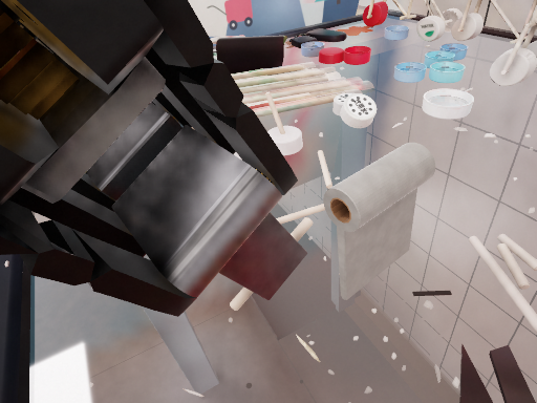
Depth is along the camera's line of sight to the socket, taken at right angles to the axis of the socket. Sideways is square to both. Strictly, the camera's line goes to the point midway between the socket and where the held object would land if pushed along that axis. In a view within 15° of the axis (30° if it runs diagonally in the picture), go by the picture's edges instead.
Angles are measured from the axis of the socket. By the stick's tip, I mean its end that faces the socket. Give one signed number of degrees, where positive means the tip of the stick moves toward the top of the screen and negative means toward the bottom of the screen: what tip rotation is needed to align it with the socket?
-16
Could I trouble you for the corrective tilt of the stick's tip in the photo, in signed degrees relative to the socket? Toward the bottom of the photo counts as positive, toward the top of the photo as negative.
+16°
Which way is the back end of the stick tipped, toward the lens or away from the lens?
Away from the lens
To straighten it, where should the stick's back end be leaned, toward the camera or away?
It should be leaned toward the camera.
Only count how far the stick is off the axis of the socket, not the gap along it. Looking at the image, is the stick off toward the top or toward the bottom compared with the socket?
It's off toward the top of the image.
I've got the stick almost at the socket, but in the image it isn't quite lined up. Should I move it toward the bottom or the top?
bottom
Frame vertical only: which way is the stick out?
Toward the top
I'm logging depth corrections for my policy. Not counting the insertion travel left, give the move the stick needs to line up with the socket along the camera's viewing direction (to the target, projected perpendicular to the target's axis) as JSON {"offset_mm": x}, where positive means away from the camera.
{"offset_mm": -5.4}
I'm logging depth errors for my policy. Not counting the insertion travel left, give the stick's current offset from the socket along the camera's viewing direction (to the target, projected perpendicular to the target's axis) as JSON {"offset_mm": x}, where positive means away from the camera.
{"offset_mm": 5.4}
